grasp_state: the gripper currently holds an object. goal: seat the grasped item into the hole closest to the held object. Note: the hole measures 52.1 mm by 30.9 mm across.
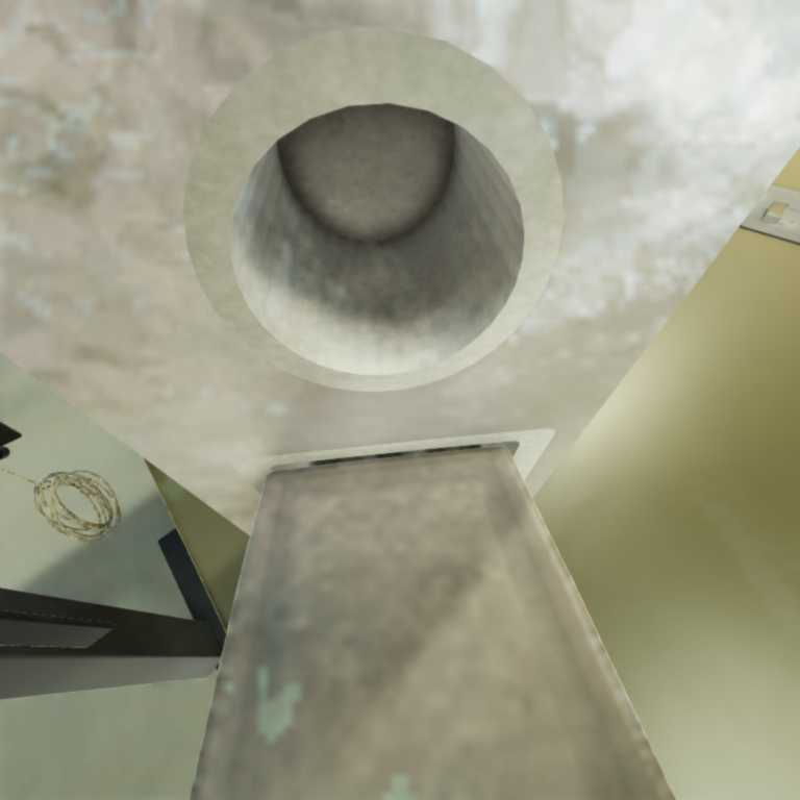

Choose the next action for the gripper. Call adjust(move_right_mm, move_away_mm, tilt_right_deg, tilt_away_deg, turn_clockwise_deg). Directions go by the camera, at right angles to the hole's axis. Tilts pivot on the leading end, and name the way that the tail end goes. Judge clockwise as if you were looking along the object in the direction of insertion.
adjust(1.6, 1.2, -1, 13, 0)
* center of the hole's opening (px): (398, 482)
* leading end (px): (393, 495)
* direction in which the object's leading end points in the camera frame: [-0.11, -0.64, 0.76]
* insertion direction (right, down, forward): [-0.10, -0.80, 0.60]
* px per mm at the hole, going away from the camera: 1.7
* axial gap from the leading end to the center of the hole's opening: 3.3 mm
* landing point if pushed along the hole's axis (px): (392, 481)
